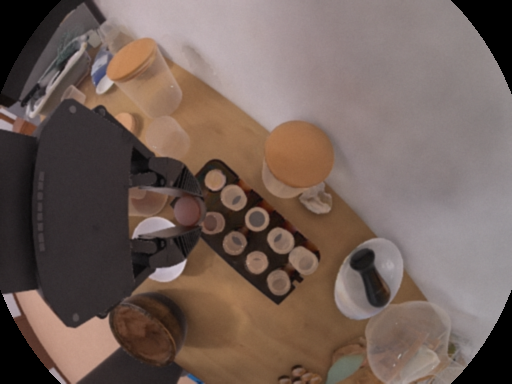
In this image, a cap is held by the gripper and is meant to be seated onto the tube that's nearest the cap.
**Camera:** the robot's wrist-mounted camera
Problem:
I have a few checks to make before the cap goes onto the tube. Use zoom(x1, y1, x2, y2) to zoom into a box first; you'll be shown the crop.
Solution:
zoom(150, 160, 250, 260)
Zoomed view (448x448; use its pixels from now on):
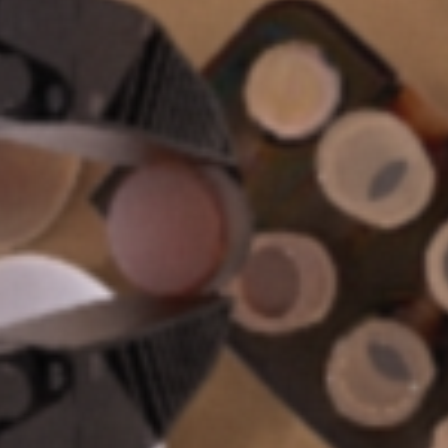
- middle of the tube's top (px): (263, 283)
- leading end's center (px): (192, 227)
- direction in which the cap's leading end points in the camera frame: [0.08, 0.06, 0.99]
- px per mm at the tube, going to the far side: 3.6
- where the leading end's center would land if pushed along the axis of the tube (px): (238, 233)

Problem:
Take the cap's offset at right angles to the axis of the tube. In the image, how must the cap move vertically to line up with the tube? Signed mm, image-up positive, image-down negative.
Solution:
-13.2 mm

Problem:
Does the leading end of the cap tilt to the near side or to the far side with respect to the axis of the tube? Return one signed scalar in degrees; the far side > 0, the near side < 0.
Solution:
-5

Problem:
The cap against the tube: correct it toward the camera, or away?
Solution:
toward the camera

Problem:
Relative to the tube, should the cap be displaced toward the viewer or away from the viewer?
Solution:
Toward the viewer
